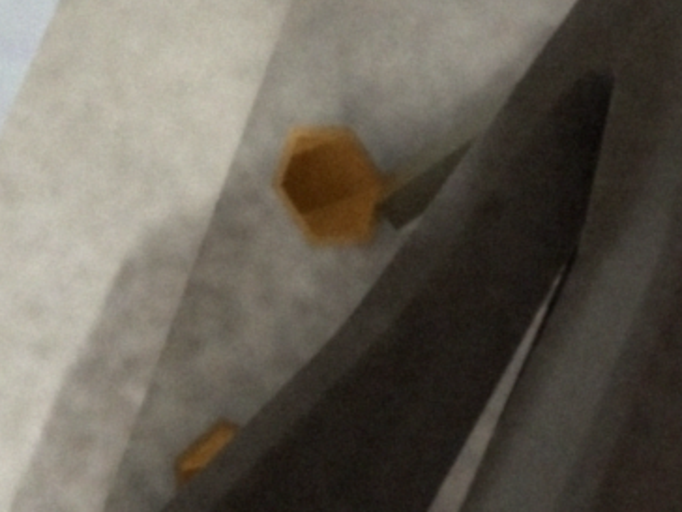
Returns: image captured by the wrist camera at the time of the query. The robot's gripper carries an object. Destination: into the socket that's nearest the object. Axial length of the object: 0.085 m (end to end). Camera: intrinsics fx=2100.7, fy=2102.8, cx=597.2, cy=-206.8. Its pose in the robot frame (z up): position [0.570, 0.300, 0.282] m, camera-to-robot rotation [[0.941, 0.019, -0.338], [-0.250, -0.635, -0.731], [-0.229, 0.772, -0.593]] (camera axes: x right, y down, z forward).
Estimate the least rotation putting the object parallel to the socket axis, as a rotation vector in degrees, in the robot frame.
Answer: [6, -9, -2]
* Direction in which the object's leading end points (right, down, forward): [-0.64, 0.50, 0.58]

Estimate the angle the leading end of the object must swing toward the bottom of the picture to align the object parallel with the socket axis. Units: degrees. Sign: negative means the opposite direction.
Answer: -9.2

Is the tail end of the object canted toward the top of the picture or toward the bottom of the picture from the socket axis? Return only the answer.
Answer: Up
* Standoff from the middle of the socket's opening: 0.06 cm
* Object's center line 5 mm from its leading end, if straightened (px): (439, 190)

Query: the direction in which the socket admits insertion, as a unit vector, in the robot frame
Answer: [-0.83, -0.56, 0.00]
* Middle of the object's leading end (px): (402, 203)

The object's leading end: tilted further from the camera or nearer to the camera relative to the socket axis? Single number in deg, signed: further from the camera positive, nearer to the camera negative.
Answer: -5.8

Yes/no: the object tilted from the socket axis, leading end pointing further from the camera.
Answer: No

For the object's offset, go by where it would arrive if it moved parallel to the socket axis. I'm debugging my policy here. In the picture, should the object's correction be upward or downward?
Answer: Upward

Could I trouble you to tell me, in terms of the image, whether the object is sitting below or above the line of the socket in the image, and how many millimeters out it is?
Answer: Below, 3.2 mm

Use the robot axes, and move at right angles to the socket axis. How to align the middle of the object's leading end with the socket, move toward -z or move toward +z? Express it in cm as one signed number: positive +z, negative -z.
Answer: 0.14
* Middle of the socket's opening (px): (331, 185)
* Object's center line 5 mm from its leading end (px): (439, 178)
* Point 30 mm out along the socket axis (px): (573, 92)
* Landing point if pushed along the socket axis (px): (397, 205)

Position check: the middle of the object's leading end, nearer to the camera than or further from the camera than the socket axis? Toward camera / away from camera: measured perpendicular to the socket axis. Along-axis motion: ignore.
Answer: Further

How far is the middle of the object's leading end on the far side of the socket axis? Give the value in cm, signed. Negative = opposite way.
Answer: 0.54
